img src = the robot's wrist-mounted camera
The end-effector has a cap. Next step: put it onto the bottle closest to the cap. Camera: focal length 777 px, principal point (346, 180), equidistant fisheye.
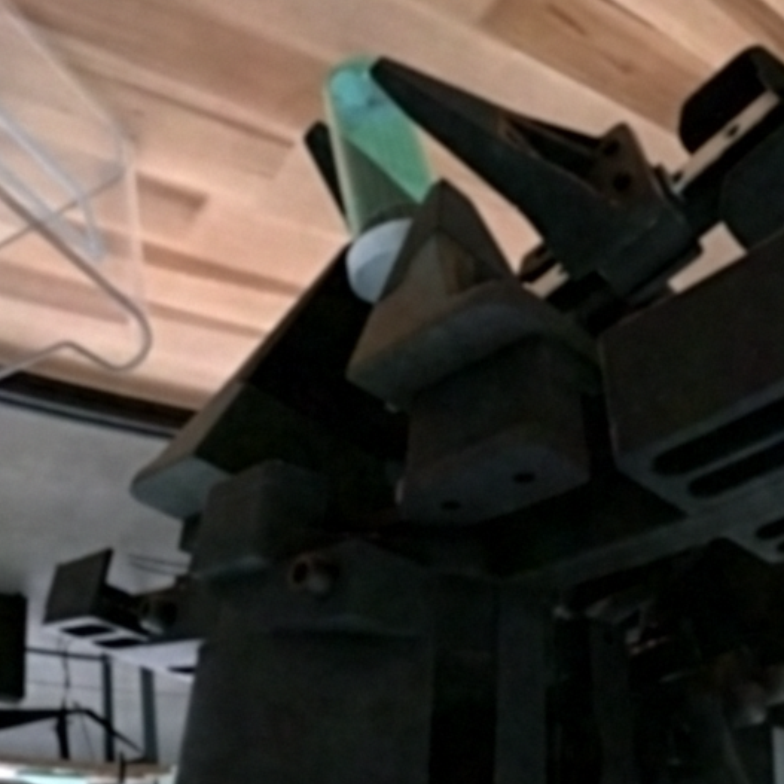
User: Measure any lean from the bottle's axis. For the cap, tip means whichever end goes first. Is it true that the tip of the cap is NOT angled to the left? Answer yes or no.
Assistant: yes
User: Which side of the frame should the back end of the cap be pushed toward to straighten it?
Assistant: Right
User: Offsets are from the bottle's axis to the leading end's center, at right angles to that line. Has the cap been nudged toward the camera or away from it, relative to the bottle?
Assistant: Away from it
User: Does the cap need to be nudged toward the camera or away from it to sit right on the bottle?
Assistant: Toward it
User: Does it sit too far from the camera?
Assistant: Yes.
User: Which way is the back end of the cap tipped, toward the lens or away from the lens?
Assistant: Away from the lens
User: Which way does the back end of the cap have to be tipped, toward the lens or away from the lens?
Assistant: Toward the lens
